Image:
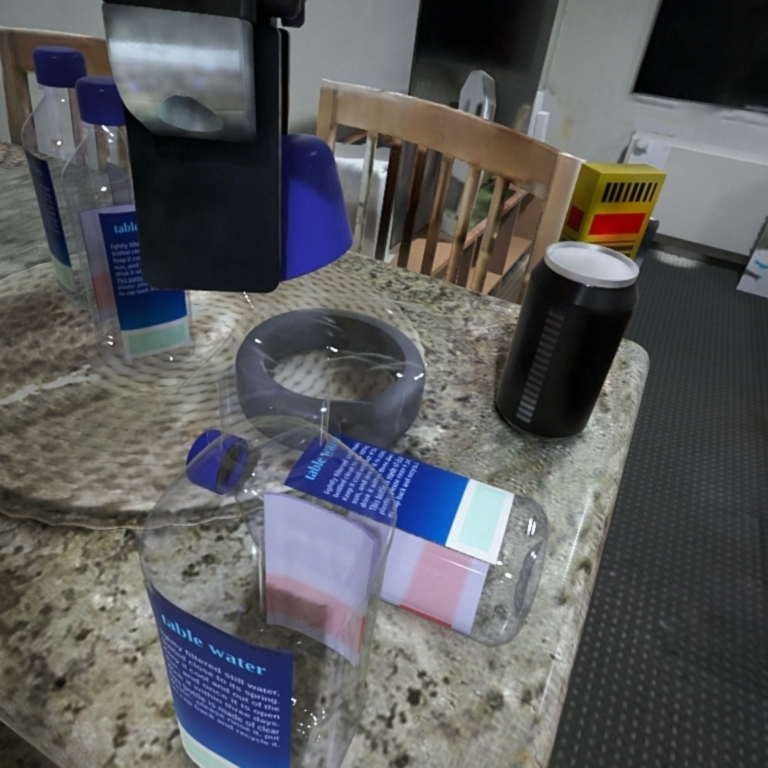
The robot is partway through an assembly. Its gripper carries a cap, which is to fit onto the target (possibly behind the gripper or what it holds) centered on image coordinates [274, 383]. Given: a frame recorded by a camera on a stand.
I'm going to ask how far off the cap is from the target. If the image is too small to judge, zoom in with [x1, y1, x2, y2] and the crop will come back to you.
[80, 130, 470, 520]
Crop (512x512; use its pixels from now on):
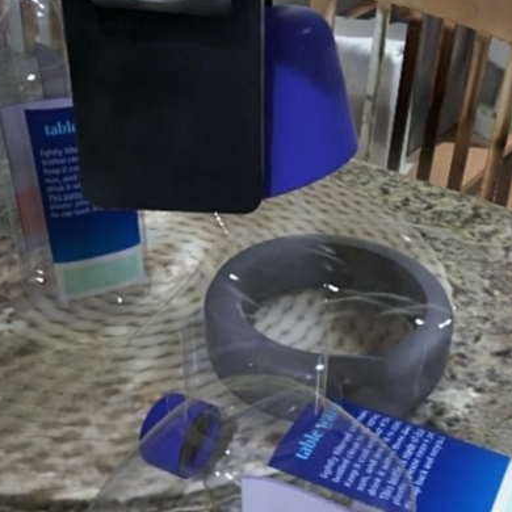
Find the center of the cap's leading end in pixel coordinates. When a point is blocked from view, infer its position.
[256, 167]
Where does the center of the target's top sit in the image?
[255, 332]
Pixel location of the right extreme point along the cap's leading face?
[358, 144]
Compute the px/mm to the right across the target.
5.8
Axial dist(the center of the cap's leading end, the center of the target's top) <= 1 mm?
no
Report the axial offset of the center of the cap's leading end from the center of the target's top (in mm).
31.5
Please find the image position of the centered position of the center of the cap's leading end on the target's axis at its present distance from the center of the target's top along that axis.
[255, 163]
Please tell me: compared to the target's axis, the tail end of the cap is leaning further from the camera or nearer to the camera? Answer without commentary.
further
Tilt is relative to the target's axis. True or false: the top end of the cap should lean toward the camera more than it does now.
True
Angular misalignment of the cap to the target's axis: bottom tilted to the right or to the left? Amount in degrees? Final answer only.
15 deg right
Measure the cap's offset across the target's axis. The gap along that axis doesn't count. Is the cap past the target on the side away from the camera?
No
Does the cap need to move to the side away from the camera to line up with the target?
Yes
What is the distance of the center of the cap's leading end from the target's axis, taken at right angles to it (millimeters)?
1.5
